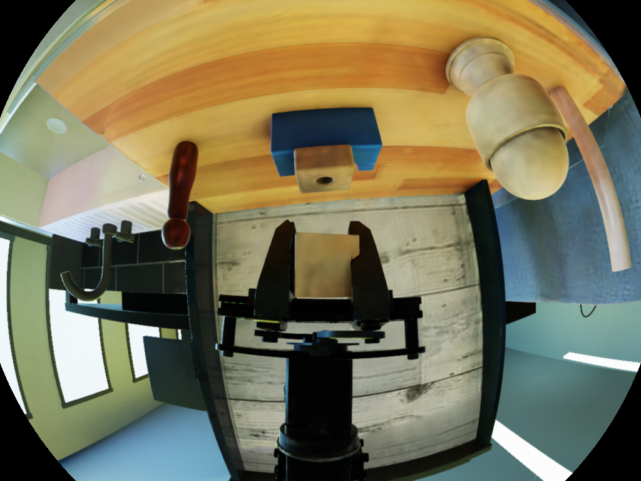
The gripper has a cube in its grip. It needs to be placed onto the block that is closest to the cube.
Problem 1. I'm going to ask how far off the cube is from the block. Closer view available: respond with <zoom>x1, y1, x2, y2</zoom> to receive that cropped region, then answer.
<zoom>240, 150, 430, 340</zoom>
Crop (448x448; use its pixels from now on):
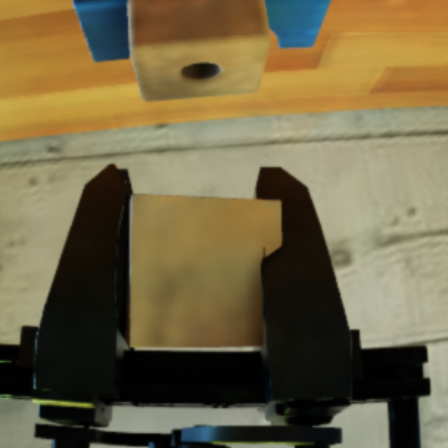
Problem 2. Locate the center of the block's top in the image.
[201, 74]
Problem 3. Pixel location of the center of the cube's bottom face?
[195, 209]
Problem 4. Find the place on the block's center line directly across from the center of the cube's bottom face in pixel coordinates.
[214, 206]
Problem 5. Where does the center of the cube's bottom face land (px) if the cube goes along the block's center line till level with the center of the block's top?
[183, 78]
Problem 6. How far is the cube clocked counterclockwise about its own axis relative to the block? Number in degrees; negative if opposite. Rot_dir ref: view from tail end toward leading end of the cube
-11.2
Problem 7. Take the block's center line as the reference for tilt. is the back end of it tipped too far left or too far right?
left
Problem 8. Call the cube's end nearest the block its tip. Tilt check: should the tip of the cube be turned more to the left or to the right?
left
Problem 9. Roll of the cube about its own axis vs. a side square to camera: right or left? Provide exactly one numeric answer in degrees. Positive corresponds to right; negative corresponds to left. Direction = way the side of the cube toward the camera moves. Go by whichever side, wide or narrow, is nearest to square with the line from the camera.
10.5
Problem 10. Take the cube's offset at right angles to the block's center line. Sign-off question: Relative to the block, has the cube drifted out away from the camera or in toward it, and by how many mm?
Out away from the camera, 1.6 mm
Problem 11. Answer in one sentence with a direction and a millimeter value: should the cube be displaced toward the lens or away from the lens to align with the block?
It should be displaced 1.6 mm toward the lens.
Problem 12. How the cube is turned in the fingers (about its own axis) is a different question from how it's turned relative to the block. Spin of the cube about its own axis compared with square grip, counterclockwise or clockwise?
Clockwise
